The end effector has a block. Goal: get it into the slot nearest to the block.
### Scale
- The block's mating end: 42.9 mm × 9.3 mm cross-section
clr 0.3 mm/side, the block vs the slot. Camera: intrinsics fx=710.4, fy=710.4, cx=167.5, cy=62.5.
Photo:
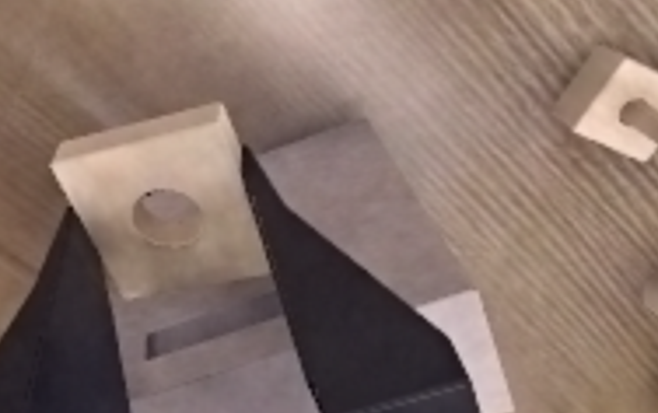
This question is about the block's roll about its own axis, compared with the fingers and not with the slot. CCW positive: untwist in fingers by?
+10°
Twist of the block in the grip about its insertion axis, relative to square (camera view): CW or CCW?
CW
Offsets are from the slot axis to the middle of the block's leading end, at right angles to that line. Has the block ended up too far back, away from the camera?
Yes
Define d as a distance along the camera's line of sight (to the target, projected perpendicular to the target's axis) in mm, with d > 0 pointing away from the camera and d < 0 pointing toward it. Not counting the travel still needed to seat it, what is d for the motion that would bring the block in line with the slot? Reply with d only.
-2.1
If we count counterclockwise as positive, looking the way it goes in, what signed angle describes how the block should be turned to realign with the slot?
11°
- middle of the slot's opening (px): [222, 322]
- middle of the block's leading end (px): [202, 274]
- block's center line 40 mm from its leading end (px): [143, 151]
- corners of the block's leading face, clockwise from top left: [130, 275], [282, 247], [282, 274], [123, 301]
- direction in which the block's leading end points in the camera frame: [0.36, 0.84, 0.40]
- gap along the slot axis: 14.2 mm
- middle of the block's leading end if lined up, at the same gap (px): [202, 280]
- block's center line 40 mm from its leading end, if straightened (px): [141, 146]
